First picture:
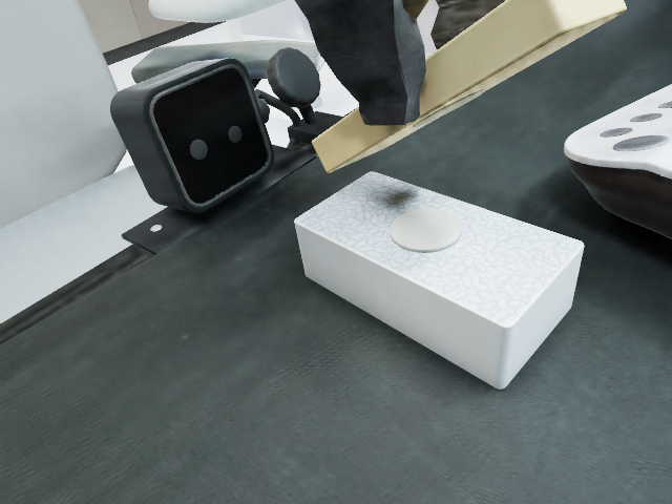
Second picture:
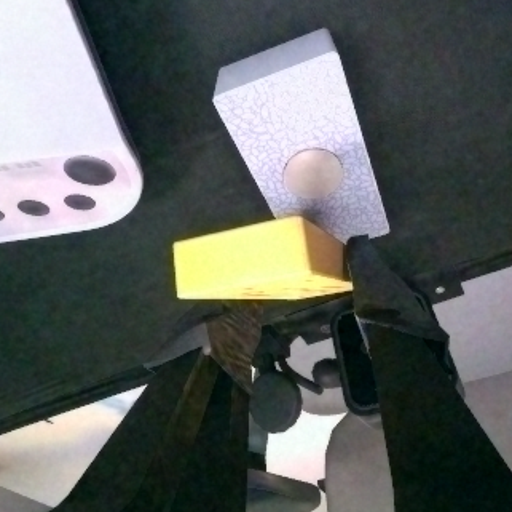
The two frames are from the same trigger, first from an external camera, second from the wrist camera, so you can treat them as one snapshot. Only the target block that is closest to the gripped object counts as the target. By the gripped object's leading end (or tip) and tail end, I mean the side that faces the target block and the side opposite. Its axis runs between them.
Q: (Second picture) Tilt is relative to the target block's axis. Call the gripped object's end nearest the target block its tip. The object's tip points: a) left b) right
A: a
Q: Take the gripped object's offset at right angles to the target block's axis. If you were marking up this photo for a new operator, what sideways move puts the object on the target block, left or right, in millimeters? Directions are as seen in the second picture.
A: Right, 8.1 mm
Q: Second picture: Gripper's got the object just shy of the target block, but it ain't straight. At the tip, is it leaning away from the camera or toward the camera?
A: Toward
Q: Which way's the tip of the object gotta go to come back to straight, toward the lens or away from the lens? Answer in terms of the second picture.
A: Away
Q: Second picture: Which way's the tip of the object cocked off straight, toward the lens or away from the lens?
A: Toward
